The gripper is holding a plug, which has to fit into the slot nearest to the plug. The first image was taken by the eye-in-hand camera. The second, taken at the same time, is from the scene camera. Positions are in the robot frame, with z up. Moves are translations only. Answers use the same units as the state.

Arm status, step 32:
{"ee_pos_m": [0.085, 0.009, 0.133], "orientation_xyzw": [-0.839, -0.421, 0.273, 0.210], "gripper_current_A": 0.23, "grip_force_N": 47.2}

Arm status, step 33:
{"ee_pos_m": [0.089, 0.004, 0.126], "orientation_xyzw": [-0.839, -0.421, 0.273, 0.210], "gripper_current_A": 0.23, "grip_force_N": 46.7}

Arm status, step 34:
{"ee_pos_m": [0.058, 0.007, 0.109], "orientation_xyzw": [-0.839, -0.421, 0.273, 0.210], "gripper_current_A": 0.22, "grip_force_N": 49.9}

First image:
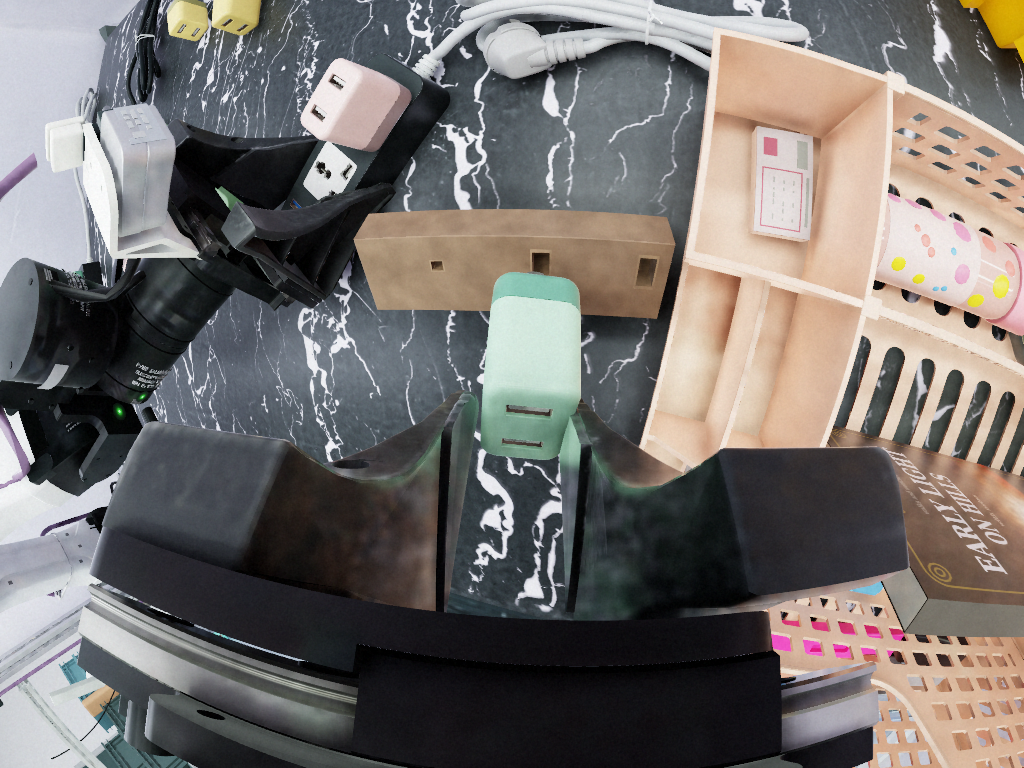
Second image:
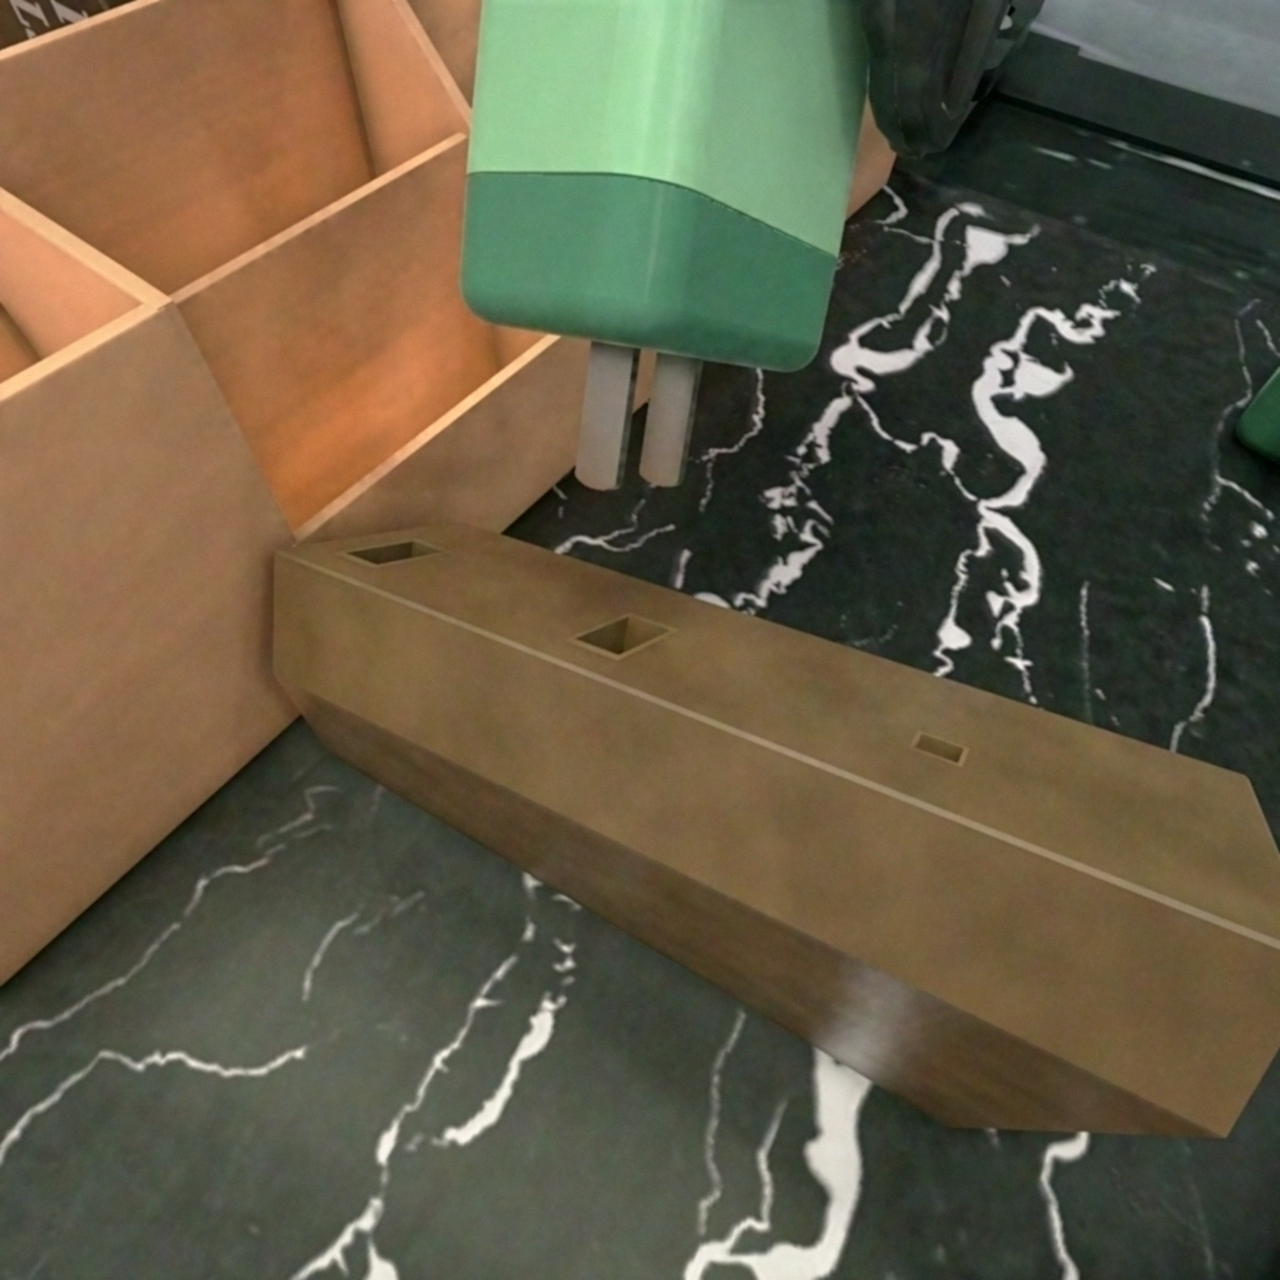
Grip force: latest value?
49.9 N
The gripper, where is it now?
[0.058, 0.007, 0.109]
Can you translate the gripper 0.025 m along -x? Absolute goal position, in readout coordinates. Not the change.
[0.033, 0.007, 0.109]
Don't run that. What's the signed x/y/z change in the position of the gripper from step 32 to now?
[-0.027, -0.002, -0.024]
